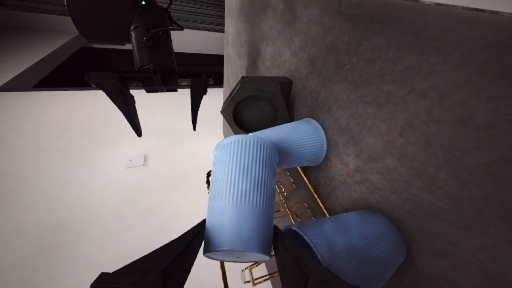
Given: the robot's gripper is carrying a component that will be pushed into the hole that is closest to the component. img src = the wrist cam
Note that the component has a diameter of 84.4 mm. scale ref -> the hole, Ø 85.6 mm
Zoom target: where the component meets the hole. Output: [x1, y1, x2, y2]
[100, 28, 360, 288]
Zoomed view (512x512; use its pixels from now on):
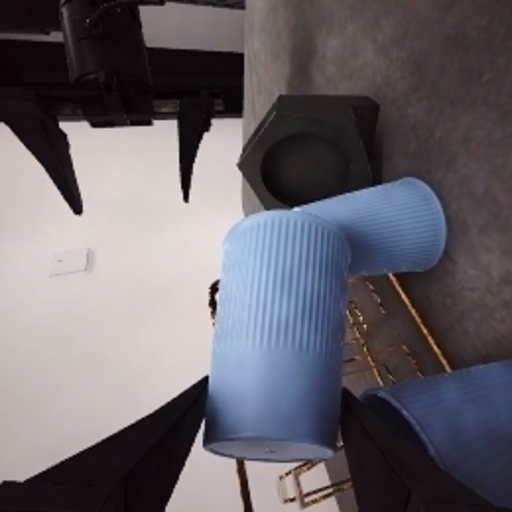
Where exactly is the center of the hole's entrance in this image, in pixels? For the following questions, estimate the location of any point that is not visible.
(306, 174)
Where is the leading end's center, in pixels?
(287, 255)
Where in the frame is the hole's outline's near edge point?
(310, 132)
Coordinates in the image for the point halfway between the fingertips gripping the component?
(276, 384)
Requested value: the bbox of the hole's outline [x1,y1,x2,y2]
[260, 132, 351, 209]
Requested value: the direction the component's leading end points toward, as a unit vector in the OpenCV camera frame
[0.02, -0.71, 0.70]
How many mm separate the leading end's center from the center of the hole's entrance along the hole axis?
Hard to tell from this far: roughly 98 to 128 mm. A closer look would help.
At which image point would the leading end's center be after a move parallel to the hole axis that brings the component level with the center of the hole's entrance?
(296, 167)
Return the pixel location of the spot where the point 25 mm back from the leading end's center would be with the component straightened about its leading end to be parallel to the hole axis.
(283, 286)
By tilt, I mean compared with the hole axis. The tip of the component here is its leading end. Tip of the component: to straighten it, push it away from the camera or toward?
Away
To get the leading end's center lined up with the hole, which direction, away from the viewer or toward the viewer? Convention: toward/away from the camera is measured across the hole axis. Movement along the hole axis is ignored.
Away
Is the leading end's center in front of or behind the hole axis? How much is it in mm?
7.5 mm in front
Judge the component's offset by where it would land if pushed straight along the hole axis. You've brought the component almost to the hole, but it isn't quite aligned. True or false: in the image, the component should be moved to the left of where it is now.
False
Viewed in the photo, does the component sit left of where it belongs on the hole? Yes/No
Yes
